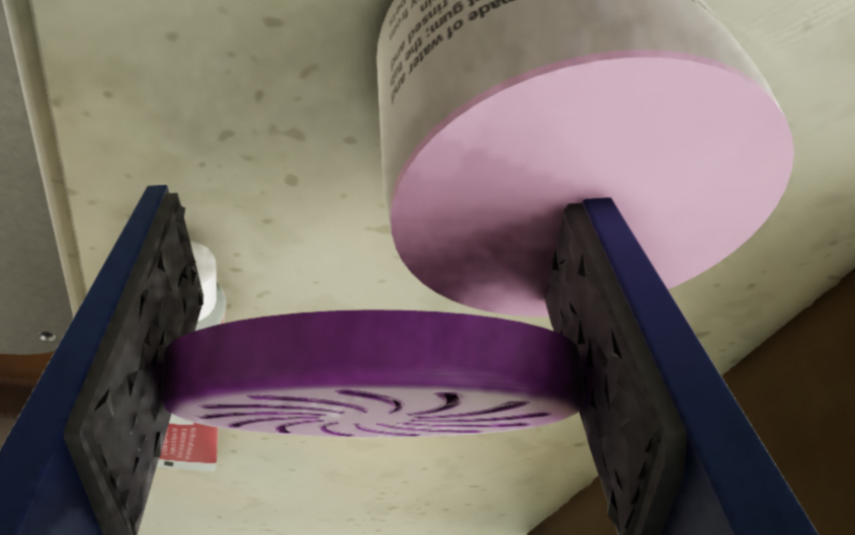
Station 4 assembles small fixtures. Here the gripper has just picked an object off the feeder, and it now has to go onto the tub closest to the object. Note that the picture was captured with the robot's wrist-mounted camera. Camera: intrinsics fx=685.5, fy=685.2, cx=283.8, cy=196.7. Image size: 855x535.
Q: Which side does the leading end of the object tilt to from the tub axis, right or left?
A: right
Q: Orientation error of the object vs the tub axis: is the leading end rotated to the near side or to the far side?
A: near side
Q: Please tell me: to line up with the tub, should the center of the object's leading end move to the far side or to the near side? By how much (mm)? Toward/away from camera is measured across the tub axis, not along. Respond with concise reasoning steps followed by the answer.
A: Leading end at [364, 363], tub at [579, 212]
Gap along the axis ≈ 15.8 mm
Pushed straight on, it lands at [360, 281]
Its miss has a component of 34.2 px to the far side
Scale that way ≈ 3.82 px/mm
Offset = 34.2 / 3.82 = 9.0 mm
Answer: 9.0 mm to the near side
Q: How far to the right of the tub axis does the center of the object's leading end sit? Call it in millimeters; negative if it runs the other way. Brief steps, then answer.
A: Leading end at [364, 363], tub at [579, 212]
Gap along the axis ≈ 15.8 mm
Pushed straight on, it lands at [360, 281]
Its miss has a component of 226.3 px left
Scale that way ≈ 6.34 px/mm
Offset = 226.3 / 6.34 = 35.7 mm
Answer: -35.7
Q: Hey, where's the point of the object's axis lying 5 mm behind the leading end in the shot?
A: [365, 395]
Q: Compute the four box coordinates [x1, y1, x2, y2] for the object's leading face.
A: [165, 309, 576, 394]
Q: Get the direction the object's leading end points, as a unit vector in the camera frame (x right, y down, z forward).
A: [0.02, -0.91, 0.42]
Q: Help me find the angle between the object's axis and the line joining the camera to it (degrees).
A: 79
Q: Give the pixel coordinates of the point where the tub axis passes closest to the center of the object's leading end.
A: [609, 299]
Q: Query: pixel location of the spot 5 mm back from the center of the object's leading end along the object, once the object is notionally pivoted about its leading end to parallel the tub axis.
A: [366, 392]
